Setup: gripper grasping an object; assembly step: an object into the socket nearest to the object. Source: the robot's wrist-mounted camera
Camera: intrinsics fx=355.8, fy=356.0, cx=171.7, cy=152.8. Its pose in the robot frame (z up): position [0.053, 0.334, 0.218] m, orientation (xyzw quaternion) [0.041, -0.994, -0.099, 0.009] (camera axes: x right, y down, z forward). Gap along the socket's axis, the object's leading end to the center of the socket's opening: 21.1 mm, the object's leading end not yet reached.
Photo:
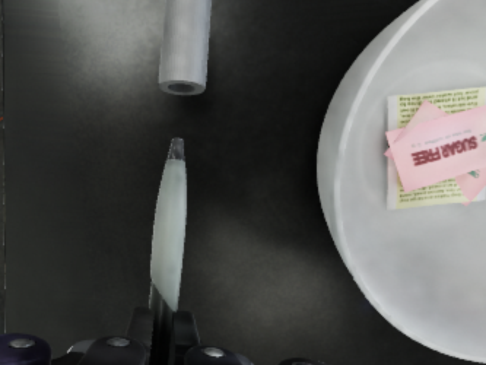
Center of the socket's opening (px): [181, 88]
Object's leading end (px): [177, 139]
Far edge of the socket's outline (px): [181, 92]
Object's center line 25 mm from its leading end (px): [171, 208]
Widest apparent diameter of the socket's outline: 28 px
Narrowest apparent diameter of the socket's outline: 9 px
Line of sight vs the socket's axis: 72 degrees
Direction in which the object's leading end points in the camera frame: [0.09, -0.97, 0.24]
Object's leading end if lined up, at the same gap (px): [177, 141]
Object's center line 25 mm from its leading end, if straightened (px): [172, 208]
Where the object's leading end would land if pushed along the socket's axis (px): [182, 83]
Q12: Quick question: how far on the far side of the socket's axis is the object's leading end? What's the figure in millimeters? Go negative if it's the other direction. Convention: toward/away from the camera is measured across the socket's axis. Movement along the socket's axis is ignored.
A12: -6
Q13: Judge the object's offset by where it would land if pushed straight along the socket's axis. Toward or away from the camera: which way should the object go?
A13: Away from the camera
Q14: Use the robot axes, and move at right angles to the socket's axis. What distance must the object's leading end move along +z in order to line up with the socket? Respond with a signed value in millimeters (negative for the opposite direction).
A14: -5
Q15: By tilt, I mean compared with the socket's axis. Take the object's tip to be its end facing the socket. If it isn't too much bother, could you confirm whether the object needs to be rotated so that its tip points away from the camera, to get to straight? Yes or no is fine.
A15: No
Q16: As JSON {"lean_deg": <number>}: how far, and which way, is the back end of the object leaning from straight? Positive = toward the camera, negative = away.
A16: {"lean_deg": 6}
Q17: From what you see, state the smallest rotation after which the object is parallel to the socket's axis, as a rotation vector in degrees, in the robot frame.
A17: [-6, 0, 1]
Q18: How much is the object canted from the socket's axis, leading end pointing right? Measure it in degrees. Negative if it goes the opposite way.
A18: 1
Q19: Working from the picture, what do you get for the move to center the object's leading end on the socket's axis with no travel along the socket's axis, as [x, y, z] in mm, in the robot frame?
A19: [-0.2, 1.9, -5.4]
